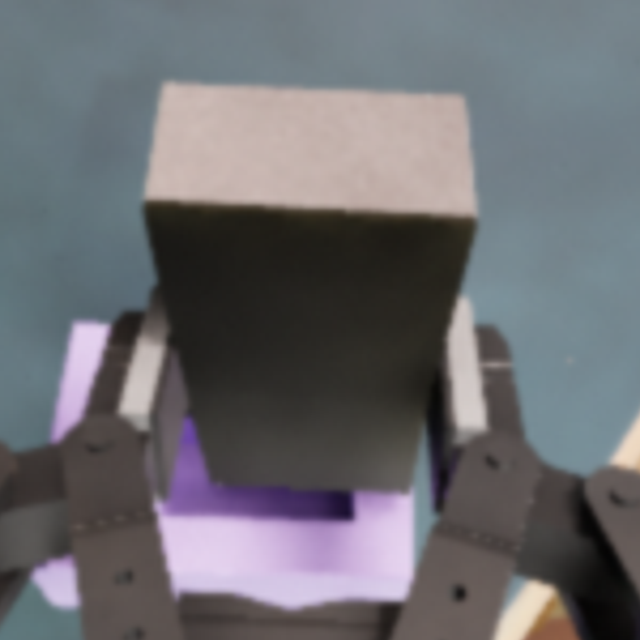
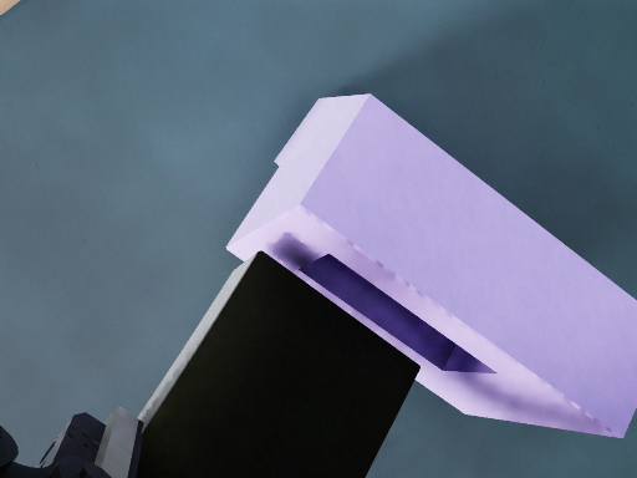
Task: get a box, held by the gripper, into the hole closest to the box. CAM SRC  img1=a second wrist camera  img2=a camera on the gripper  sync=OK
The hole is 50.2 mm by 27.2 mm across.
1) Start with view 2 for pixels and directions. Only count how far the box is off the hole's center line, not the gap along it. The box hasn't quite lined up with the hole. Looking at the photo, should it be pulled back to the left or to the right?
It should be pulled back to the right.
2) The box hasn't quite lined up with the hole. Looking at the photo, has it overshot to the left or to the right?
It has overshot to the left.
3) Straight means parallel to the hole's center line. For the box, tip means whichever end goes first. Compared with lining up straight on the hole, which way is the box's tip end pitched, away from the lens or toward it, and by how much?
Away from the lens, 3.6°
